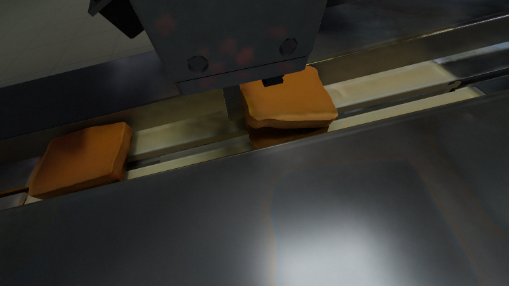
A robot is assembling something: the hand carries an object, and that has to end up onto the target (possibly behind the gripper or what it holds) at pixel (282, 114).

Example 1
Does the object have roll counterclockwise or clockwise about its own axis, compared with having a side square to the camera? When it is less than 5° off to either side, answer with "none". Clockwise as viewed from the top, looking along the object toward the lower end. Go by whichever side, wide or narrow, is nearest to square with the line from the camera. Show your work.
Across its lower end, its midline runs from (236, 98) to (321, 99)
Square to the camera, that would run from (240, 80) to (323, 117)
So it's rolled about 33° counterclockwise
Answer: Counterclockwise

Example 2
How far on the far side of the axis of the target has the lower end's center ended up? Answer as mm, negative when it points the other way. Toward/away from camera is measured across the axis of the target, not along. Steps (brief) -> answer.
Lower end at (281, 99), target at (282, 114)
Gap along the axis ≈ 19.7 mm
Pushed straight on, it lands at (281, 112)
Its miss has a component of 2.5 px to the far side
Scale that way ≈ 0.69 px/mm
Offset = 2.5 / 0.69 = 3.6 mm
Answer: 3.6

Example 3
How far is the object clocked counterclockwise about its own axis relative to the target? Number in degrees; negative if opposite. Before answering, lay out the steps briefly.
Across its lower end, its midline runs from (236, 98) to (321, 99)
Matched to the target, that would run from (237, 102) to (319, 96)
So it's rolled about 5° clockwise
Answer: -5

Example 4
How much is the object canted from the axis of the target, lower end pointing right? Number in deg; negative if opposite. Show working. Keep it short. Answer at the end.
Lower end at (281, 99)
10 mm back along its center line: (284, 91)
If it were straight, that would be at (281, 91)
The difference has a component of 3.4 px right
At about 1.05 px/mm, that's 3.4 / 1.05 = 3.2 mm
Its top leans asin(3.2 / 10) = 19° that way, so its lower end points left
Answer: -19

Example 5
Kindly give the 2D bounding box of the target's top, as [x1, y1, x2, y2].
[238, 84, 333, 151]

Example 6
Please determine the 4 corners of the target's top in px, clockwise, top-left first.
(238, 104), (304, 84), (333, 126), (254, 151)

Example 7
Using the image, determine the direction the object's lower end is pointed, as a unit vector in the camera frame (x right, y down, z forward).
[-0.20, 0.52, 0.83]

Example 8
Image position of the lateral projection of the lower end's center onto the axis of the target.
(281, 101)
